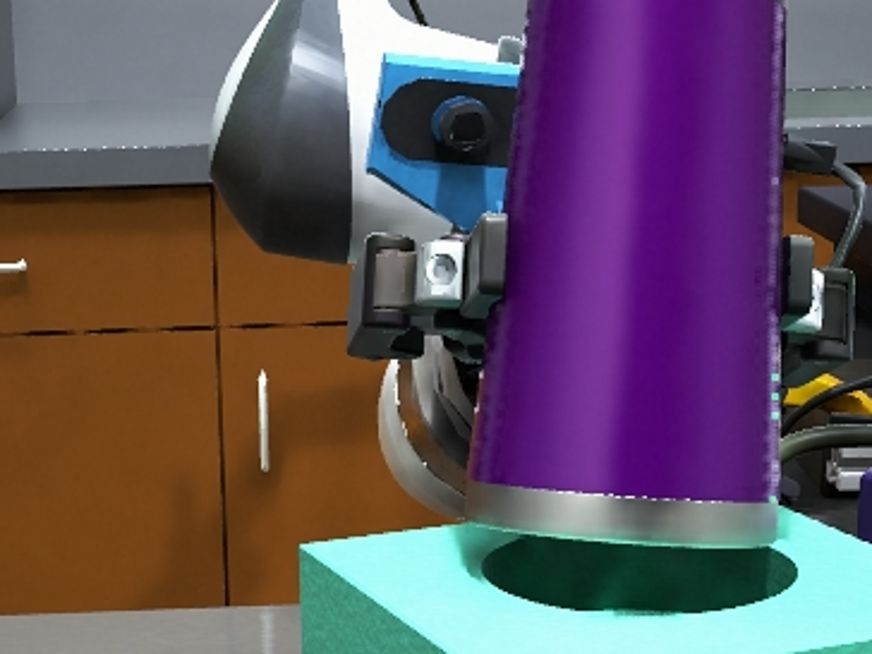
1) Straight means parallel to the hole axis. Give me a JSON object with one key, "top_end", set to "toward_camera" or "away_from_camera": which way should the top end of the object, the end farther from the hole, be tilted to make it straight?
{"top_end": "toward_camera"}
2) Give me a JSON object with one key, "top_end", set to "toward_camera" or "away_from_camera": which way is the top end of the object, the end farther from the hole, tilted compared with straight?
{"top_end": "away_from_camera"}
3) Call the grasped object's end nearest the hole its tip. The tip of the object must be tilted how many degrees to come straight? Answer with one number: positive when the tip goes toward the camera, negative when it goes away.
-12°
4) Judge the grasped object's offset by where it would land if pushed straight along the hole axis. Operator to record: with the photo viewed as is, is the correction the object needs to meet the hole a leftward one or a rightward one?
Rightward
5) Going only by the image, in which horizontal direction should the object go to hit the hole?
Rightward
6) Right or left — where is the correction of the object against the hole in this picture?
Right
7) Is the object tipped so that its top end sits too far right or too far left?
right
